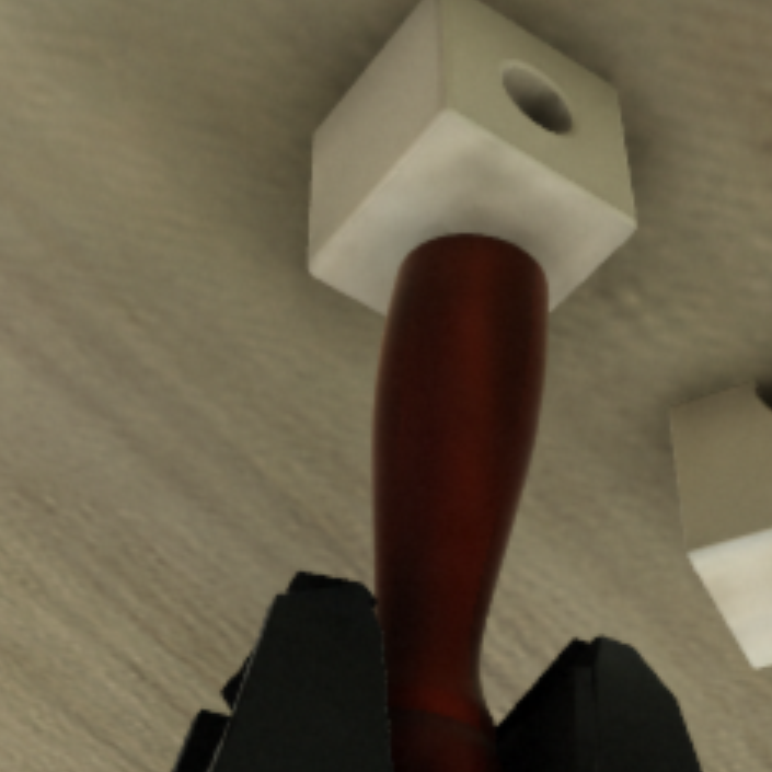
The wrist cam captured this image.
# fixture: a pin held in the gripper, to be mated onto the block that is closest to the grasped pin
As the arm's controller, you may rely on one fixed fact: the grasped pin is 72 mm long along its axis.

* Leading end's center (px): (472, 280)
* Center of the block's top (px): (468, 254)
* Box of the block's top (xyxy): [302, 111, 642, 377]
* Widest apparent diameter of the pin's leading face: 153 px
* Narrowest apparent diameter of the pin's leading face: 97 px
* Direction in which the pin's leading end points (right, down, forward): [0.16, -0.82, 0.54]
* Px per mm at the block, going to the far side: 6.5
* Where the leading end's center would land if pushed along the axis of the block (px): (472, 254)
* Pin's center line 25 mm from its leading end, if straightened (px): (473, 429)
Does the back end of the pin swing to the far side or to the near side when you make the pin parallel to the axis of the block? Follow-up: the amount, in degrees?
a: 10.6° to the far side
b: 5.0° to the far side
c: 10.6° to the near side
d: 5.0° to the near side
c
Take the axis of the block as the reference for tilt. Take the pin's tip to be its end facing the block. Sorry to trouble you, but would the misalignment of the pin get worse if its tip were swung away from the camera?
No
